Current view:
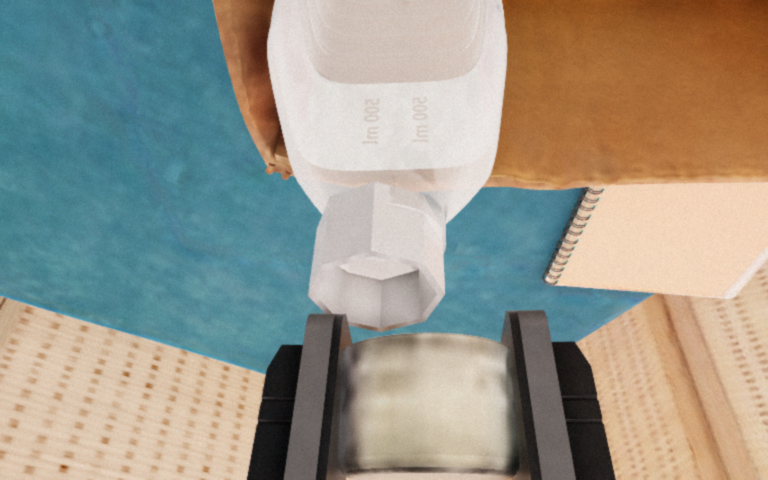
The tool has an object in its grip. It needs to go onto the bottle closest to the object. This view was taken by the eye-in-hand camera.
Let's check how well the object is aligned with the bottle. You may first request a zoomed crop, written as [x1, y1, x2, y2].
[230, 140, 570, 480]
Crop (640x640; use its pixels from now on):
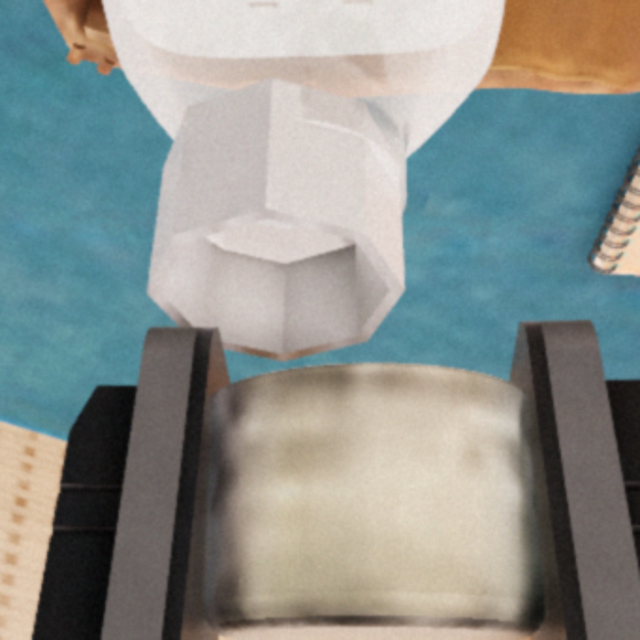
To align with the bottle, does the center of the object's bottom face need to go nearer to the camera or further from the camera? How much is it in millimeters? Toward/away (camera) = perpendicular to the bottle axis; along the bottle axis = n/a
5.6 mm nearer
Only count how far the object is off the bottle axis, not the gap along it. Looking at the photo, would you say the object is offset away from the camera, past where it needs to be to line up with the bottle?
Yes
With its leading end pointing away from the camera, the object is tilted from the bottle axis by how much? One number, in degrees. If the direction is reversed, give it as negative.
-16
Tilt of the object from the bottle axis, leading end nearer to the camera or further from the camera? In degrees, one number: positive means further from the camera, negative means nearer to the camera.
-16
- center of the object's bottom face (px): (368, 408)
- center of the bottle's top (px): (275, 291)
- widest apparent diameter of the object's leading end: 327 px
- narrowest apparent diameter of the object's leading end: 82 px
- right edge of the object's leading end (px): (530, 408)
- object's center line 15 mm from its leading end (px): (371, 564)
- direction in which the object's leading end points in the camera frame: [0.01, -0.90, 0.43]
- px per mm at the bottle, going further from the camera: 5.7
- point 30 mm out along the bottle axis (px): (265, 578)
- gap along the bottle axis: 10.2 mm
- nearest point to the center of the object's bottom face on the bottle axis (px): (272, 377)
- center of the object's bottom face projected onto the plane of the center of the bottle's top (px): (365, 323)
